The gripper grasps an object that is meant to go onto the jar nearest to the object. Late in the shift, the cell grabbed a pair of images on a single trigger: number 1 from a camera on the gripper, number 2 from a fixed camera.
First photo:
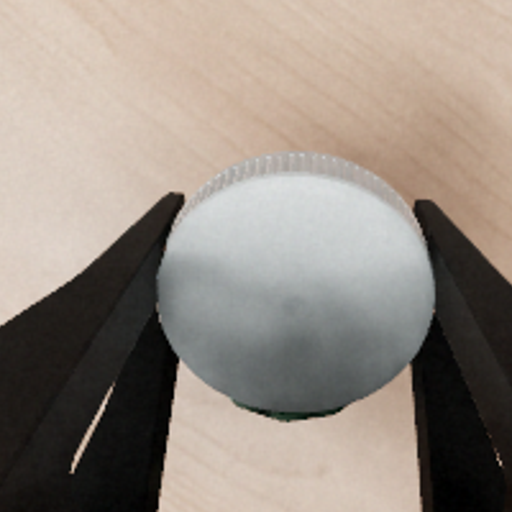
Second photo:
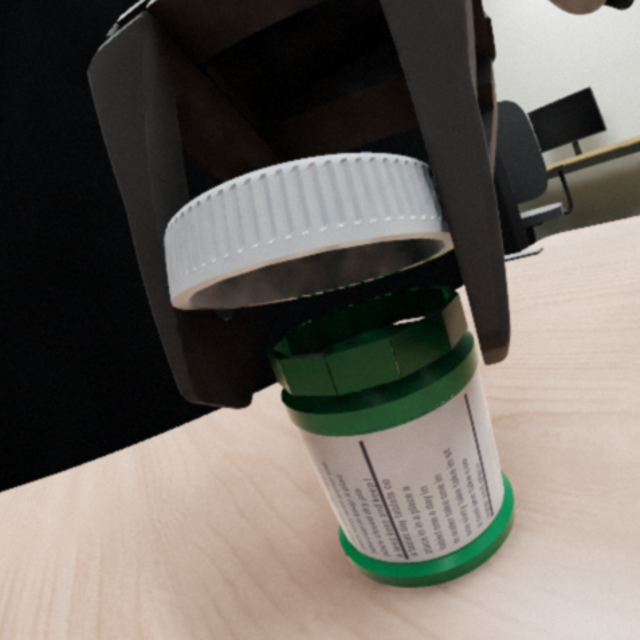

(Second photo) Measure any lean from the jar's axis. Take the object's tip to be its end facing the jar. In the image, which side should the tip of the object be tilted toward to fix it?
Right
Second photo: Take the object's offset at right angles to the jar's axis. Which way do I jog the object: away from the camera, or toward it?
away
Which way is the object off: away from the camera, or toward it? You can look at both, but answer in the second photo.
toward
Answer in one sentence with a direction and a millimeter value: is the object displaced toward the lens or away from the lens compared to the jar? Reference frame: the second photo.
It is displaced 12.7 mm toward the lens.
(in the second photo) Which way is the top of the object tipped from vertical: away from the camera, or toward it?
away
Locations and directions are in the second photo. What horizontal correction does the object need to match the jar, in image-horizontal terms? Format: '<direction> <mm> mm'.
right 4.6 mm
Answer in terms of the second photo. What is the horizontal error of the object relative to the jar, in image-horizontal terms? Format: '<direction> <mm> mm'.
left 4.6 mm
